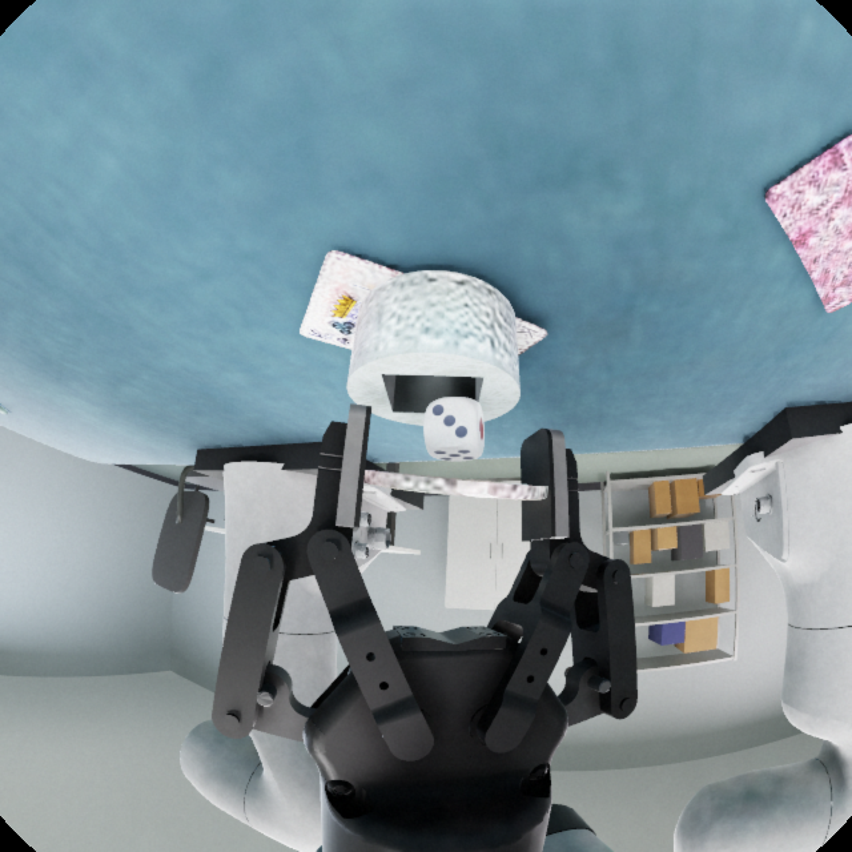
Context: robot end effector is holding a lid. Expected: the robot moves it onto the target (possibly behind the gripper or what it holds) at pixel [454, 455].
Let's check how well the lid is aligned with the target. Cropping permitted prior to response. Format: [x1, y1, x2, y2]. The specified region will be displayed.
[330, 280, 660, 610]
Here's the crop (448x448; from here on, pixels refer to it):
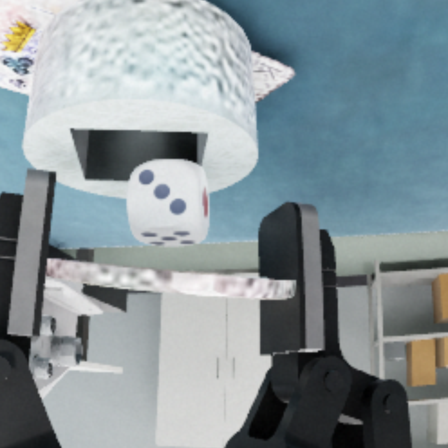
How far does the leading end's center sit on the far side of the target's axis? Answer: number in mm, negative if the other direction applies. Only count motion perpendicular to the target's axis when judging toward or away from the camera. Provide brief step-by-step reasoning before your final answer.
Leading end at (169, 270), target at (168, 238)
Gap along the axis ≈ 7.6 mm
Pushed straight on, it lands at (170, 239)
Its miss has a component of 0.5 px away from the camera
Scale that way ≈ 1.13 px/mm
Offset = 0.5 / 1.13 = 0.4 mm
Answer: 0.4
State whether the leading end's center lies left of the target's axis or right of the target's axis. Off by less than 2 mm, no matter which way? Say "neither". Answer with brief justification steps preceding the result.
Leading end at (169, 270), target at (168, 238)
Gap along the axis ≈ 7.6 mm
Pushed straight on, it lands at (170, 239)
Its miss has a component of 1.4 px right
Scale that way ≈ 4.17 px/mm
Offset = 1.4 / 4.17 = 0.3 mm
Answer: neither
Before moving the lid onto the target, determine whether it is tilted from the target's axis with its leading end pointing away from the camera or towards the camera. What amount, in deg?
13° towards
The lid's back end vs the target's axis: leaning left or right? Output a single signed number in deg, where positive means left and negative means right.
4
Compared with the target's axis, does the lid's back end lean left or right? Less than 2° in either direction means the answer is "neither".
left
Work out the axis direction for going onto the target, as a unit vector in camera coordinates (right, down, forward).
[0.05, -0.94, 0.34]
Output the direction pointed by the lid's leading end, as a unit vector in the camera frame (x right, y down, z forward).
[0.10, -0.99, 0.12]
